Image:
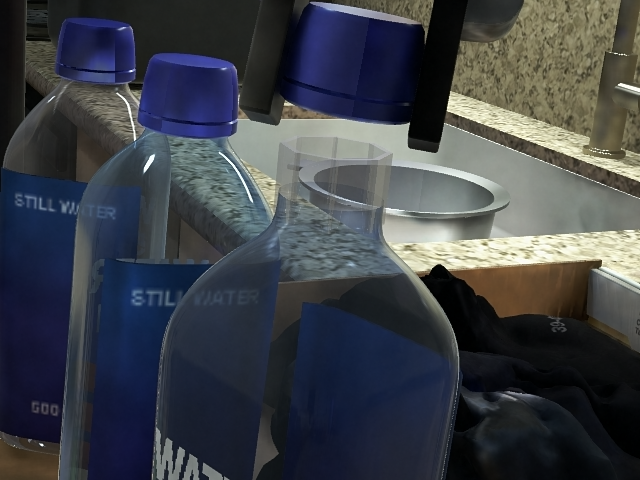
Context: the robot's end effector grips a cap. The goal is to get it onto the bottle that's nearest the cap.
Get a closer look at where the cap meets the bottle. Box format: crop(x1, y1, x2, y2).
crop(200, 0, 420, 220)
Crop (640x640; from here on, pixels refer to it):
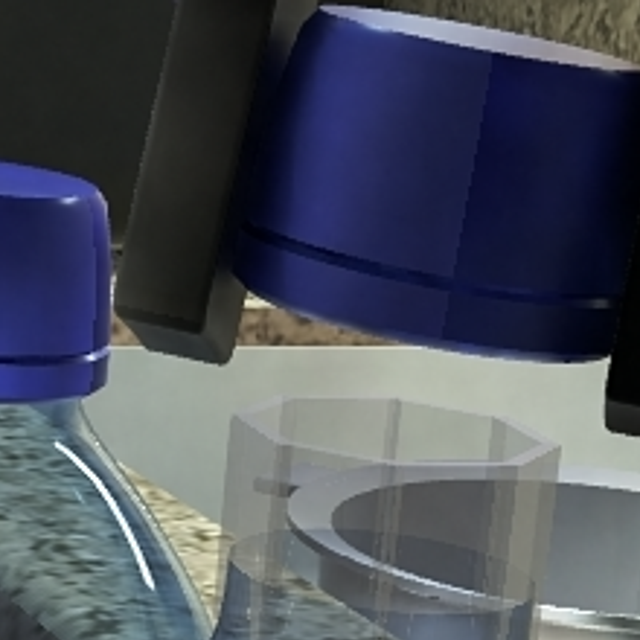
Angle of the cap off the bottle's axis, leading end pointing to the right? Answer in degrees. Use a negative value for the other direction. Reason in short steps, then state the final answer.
Leading end at (427, 316)
20 mm back along its center line: (477, 57)
If it were straight, that would be at (455, 54)
The difference has a component of 22.4 px to the right
At about 13.21 px/mm, that's 22.4 / 13.21 = 1.7 mm
Its top leans asin(1.7 / 20) = 5° that way, so its leading end points to the left
Final answer: -5
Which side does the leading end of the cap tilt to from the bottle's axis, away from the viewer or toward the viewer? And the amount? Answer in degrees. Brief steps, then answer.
If it were straight, the cap would be seen about 80° from end-on
It's seen about 81° from end-on
Its top leans 81 - 80 = 1° away from the viewer, so its leading end points toward the viewer
Final answer: Toward, 1°
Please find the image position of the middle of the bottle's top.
(396, 428)
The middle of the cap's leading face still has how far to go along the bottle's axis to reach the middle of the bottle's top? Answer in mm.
9.6 mm
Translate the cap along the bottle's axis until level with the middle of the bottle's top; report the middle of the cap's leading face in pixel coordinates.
(415, 437)
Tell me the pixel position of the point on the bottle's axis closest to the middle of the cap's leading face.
(408, 308)
